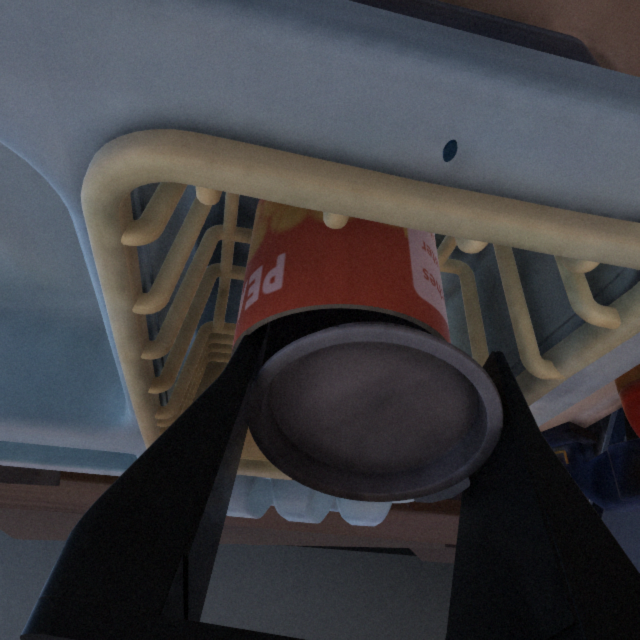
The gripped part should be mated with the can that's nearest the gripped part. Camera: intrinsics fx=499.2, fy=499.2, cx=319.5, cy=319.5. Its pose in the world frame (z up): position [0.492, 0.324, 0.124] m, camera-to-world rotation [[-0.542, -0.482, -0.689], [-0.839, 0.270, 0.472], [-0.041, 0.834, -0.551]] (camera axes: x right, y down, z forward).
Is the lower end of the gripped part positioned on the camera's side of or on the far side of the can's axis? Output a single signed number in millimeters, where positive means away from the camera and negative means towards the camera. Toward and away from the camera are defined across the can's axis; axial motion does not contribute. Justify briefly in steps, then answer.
Leading end at (371, 404), can at (341, 366)
Gap along the axis ≈ 10.5 mm
Pushed straight in, it lands at (371, 370)
Its miss has a component of 3.6 px away from the camera
Scale that way ≈ 1.65 px/mm
Offset = 3.6 / 1.65 = 2.2 mm
So: 2.2
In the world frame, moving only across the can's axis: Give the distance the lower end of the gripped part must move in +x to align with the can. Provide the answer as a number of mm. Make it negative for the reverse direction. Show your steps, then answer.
Move right ≈ -8.5 mm, along [-0.49, -0.87, 0.00]
Move away from the camera ≈ -2.2 mm, along [-0.87, 0.49, 0.00]
x: -8.5 × -0.49 + -2.2 × -0.87 = 6.1 mm
So: 6.1
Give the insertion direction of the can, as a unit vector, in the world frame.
[0.00, 0.00, -1.00]
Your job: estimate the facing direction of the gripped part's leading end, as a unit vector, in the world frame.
[-0.31, 0.13, -0.94]
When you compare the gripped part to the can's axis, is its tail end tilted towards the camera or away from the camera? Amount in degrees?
20 deg towards
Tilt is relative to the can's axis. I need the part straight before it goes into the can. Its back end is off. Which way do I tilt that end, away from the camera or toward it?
Away from the camera.
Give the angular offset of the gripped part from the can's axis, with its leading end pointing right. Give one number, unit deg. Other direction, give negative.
2
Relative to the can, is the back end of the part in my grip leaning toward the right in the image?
No
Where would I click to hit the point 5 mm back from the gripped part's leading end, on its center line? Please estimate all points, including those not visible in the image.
(371, 418)
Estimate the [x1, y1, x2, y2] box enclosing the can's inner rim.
[236, 308, 446, 408]
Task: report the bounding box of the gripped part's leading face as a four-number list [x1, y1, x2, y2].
[267, 321, 480, 470]
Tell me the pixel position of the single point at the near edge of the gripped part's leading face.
(375, 320)
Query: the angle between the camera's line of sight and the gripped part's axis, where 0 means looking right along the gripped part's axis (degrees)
46
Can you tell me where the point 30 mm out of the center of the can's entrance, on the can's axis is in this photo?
(339, 472)
